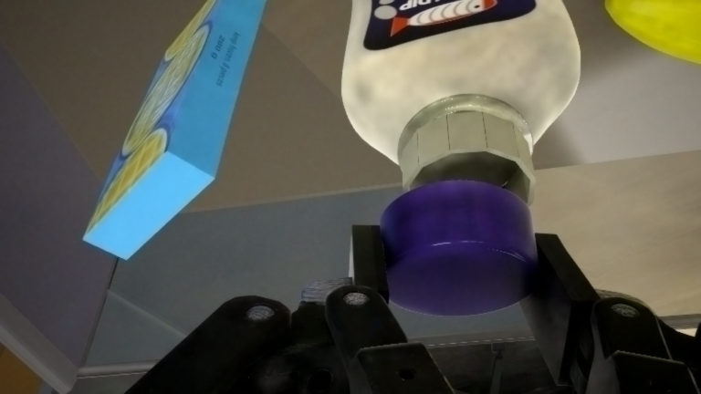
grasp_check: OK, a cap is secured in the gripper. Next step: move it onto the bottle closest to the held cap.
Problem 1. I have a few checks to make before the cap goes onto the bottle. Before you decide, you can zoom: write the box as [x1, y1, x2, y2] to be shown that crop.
[310, 90, 610, 390]
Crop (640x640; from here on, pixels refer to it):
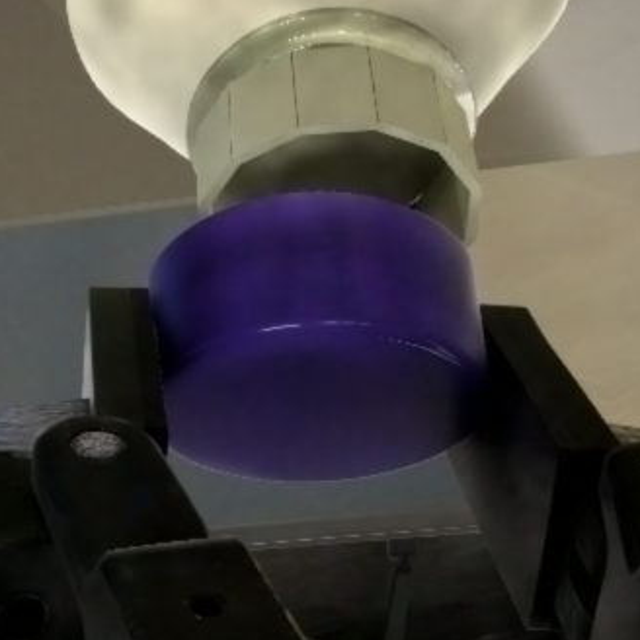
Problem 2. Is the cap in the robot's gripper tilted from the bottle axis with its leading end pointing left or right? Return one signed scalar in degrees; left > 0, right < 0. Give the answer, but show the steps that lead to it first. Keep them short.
Leading end at [304, 286]
10 mm back along its center line: [309, 357]
If it were straight, that would be at [309, 351]
The difference has a component of 0.7 px left
At about 8.48 px/mm, that's 0.7 / 8.48 = 0.1 mm
Its tail end leans asin(0.1 / 10) = 1° that way, so its leading end points right
Final answer: -1
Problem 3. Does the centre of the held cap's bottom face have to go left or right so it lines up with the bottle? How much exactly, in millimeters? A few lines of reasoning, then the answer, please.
Leading end at [304, 286], bottle at [338, 224]
Gap along the axis ≈ 10.3 mm
Pushed straight on, it lands at [299, 225]
Its miss has a component of 39.2 px left
Scale that way ≈ 7.88 px/mm
Offset = 39.2 / 7.88 = 5.0 mm
Final answer: Right, 5.0 mm
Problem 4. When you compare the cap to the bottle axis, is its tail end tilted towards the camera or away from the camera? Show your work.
If it were straight, the cap would be seen about 50° from end-on
It's seen about 59° from end-on
Its tail end leans 59 - 50 = 9° away from the camera, so its leading end points towards the camera
Final answer: Away
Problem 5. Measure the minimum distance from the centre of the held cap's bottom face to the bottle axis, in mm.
5.0 mm
